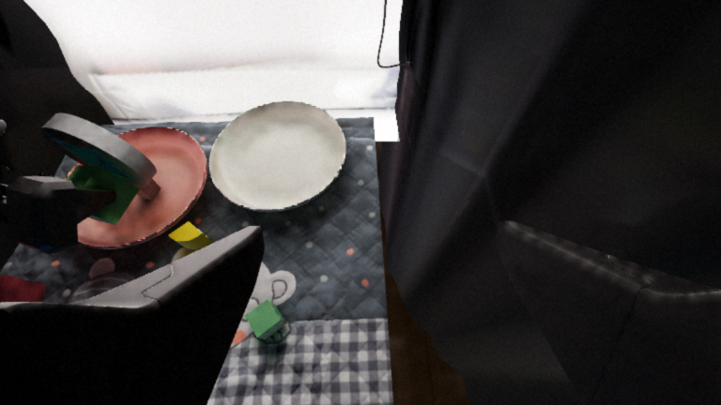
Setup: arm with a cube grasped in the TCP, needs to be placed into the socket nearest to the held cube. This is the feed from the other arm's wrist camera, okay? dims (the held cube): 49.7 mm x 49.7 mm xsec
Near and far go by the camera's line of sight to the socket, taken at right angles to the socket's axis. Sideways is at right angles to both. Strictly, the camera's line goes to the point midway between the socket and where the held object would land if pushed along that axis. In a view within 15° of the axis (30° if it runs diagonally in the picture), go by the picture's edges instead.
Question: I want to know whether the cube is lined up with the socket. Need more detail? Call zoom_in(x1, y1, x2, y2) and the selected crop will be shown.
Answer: zoom_in(20, 100, 170, 250)
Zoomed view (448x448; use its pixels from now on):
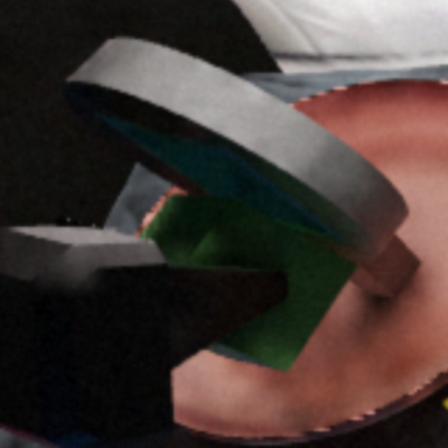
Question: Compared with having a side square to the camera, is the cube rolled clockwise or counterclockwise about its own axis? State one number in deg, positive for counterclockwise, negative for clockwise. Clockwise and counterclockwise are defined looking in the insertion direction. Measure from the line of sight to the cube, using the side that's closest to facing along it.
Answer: -21
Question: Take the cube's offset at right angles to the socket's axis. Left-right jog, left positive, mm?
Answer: 19.1 mm
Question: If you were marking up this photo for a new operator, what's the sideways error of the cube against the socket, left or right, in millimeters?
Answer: Right, 19.1 mm
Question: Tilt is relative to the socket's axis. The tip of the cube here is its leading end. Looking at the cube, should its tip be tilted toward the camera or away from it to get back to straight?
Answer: away
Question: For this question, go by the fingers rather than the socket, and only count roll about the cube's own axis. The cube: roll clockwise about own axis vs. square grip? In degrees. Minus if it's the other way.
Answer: -10
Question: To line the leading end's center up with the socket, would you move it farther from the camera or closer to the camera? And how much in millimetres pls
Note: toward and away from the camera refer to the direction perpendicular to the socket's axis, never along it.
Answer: Can't tell exactly from this view: probably between 18.0 mm closer and 2.0 mm farther. A closer look or another angle would help.
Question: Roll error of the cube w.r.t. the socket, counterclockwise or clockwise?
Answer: counterclockwise
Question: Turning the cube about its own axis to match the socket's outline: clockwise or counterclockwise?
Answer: clockwise
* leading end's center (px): [268, 229]
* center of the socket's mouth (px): [230, 183]
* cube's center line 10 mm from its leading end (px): [253, 250]
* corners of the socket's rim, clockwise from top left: [121, 126], [232, 157], [329, 234], [228, 205]
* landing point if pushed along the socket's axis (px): [279, 216]
